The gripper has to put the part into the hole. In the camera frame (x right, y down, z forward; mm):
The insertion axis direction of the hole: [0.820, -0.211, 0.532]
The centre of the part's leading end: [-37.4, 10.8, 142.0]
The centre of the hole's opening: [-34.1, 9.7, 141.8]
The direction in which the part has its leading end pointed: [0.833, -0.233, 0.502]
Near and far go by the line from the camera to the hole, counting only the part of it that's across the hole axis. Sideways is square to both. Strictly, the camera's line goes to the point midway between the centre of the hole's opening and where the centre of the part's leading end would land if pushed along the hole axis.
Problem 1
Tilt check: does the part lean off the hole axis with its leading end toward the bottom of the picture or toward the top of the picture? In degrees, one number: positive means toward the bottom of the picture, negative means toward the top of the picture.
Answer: -1
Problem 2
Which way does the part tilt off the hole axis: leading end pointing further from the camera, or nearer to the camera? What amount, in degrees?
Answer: nearer, 2 deg
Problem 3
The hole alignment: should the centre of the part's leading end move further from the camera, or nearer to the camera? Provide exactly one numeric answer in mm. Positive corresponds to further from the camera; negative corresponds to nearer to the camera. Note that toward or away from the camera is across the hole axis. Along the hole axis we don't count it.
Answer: -2
